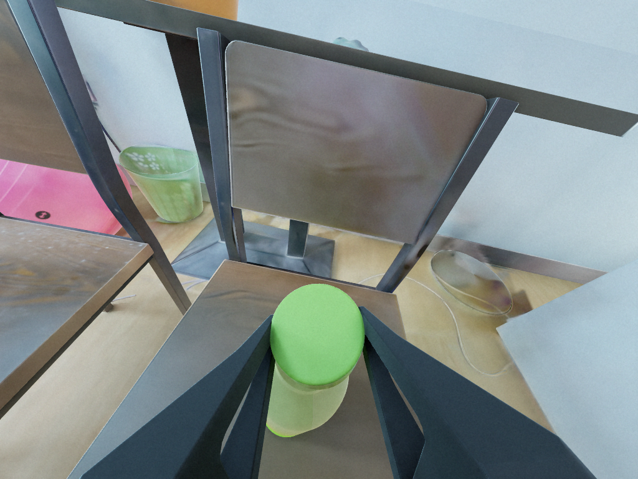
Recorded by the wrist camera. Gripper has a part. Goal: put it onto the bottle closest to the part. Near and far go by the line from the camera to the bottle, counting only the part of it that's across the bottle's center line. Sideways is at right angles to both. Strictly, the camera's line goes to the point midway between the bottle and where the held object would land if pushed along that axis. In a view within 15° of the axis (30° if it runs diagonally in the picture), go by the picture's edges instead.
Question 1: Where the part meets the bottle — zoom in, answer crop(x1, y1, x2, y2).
crop(210, 280, 380, 450)
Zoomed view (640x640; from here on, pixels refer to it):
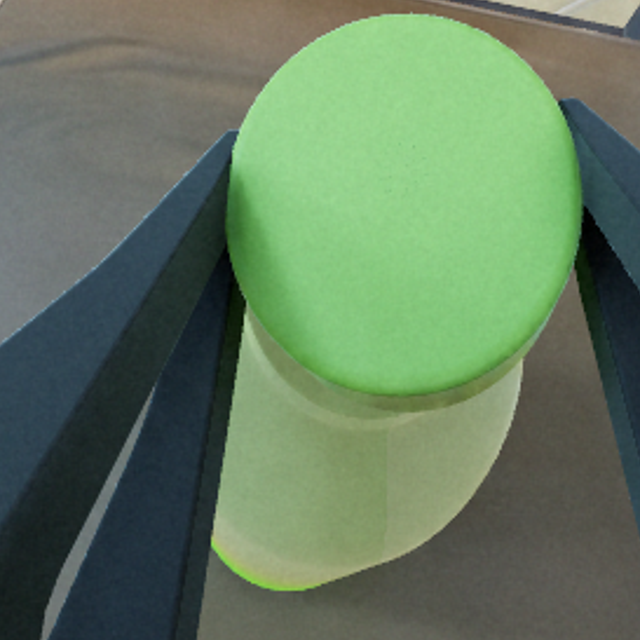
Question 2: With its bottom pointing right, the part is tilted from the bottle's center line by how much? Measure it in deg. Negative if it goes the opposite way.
10
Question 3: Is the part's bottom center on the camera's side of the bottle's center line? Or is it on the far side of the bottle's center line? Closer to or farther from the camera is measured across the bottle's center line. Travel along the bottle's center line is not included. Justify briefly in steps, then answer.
Bottom at x=409, y=217, bottle at x=374, y=252
Gap along the axis ≈ 6.2 mm
Pushed straight on, it lands at x=403, y=230
Its miss has a component of 33.0 px away from the camera
Scale that way ≈ 6.6 px/mm
Offset = 33.0 / 6.6 = 5.0 mm
=> far side
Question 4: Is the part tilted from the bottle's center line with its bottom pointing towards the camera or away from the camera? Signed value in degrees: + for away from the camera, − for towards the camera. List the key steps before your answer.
Bottom at x=409, y=217
20 mm back along its center line: x=402, y=174
If it were straight, that would be at x=433, y=164
The difference has a component of 21.6 px towards the camera
At about 7.18 px/mm, that's 21.6 / 7.18 = 3.0 mm
Its upper end leans asin(3.0 / 20) = 9° that way, so its bottom points away from the camera
=> 9
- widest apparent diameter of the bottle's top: 295 px
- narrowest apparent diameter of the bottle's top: 260 px
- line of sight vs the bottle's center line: 18°
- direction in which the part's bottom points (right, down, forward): [0.05, 0.68, 0.73]
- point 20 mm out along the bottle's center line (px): x=393, y=205
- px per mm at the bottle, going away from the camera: 6.8
